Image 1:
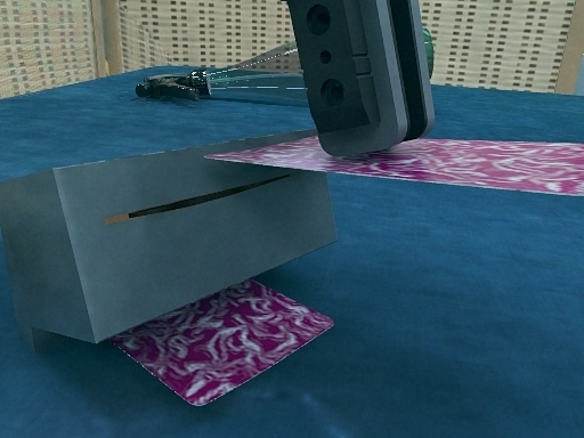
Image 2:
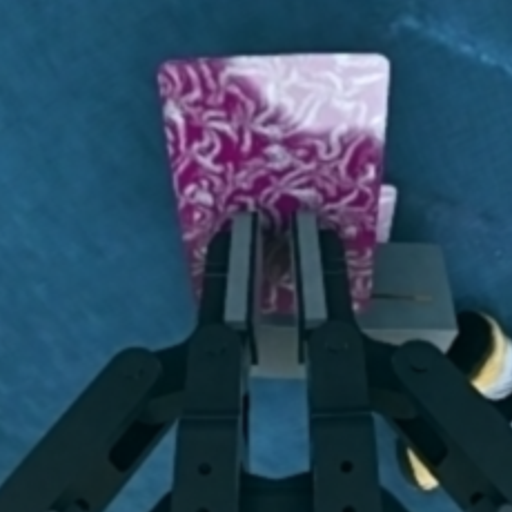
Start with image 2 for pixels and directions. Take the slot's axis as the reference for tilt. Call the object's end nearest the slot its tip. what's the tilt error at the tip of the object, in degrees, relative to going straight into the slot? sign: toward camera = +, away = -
+10°

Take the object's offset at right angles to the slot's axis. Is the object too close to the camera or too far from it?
Too close

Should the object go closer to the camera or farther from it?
Farther

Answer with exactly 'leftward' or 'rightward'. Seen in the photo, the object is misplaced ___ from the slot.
leftward

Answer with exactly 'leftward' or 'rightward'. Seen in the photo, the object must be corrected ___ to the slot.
rightward

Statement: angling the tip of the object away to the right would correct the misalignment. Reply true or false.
false

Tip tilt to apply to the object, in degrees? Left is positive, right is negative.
+7°

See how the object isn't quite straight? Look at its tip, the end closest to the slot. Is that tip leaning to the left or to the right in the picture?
Right
